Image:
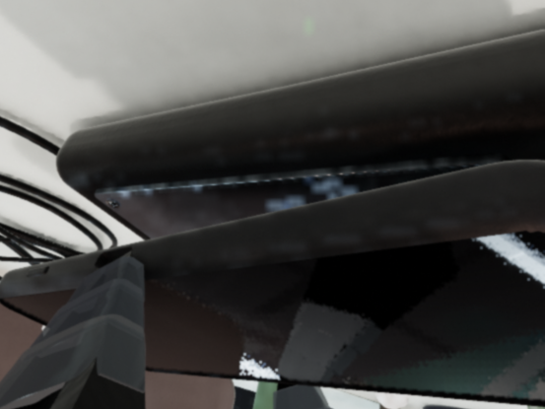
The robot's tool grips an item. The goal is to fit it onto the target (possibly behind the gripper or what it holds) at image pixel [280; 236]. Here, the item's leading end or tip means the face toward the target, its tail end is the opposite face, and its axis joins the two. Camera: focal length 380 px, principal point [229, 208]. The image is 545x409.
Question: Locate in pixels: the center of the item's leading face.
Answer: [235, 305]
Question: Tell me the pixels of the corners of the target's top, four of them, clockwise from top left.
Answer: [88, 193], [513, 159], [497, 285], [188, 267]
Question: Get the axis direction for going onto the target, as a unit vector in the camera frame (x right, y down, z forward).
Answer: [0.24, -0.86, 0.45]
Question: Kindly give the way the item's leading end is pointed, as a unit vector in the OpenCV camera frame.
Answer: [0.23, -0.79, 0.57]
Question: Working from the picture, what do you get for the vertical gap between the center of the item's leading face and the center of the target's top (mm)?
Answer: 26 mm
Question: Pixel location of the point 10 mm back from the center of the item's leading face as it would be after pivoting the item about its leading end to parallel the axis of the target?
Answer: [227, 338]
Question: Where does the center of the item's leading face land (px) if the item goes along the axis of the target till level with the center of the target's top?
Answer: [253, 230]
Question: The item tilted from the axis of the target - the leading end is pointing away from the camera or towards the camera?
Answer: away
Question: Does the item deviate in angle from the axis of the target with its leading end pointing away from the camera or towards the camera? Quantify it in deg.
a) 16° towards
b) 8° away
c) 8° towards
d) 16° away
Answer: b
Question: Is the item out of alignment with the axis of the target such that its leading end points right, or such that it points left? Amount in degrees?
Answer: 0°
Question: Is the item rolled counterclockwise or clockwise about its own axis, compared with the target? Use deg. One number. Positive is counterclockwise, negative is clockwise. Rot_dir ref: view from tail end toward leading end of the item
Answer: 10
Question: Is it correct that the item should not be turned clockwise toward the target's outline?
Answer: No
